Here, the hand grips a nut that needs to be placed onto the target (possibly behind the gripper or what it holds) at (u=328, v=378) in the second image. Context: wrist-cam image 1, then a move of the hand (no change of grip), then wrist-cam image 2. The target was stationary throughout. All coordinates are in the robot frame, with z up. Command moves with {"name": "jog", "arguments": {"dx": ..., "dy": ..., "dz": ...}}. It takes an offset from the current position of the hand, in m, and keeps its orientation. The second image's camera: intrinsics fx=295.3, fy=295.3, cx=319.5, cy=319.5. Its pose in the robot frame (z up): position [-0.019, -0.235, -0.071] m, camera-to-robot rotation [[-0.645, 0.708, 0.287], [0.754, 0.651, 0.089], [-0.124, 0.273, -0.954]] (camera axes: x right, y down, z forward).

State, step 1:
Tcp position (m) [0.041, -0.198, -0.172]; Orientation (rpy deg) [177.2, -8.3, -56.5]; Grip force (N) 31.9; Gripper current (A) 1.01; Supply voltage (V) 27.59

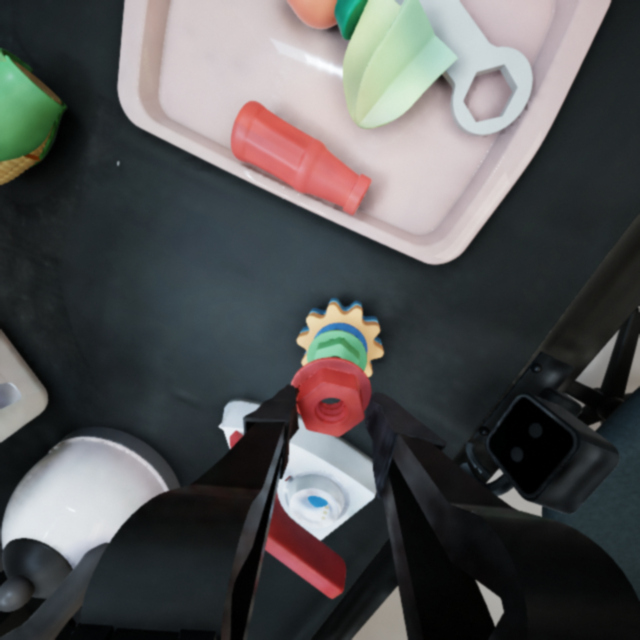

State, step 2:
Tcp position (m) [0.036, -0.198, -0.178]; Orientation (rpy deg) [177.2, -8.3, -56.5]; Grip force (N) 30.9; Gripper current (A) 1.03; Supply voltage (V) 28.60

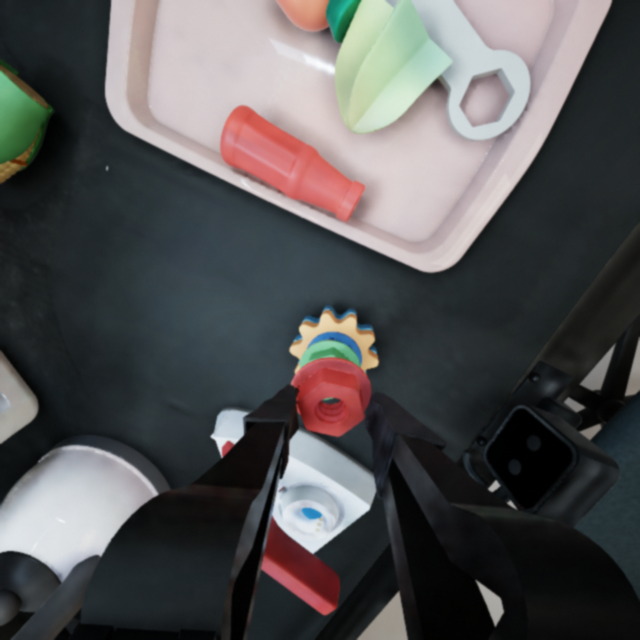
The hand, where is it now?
[0.036, -0.198, -0.178]
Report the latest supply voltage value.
28.60 V
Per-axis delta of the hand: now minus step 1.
[-0.005, 0.000, -0.006]
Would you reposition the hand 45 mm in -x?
{"name": "jog", "arguments": {"dx": -0.045, "dy": 0.000, "dz": 0.000}}
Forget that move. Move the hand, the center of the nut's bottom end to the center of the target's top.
{"name": "jog", "arguments": {"dx": 0.008, "dy": 0.002, "dz": -0.026}}
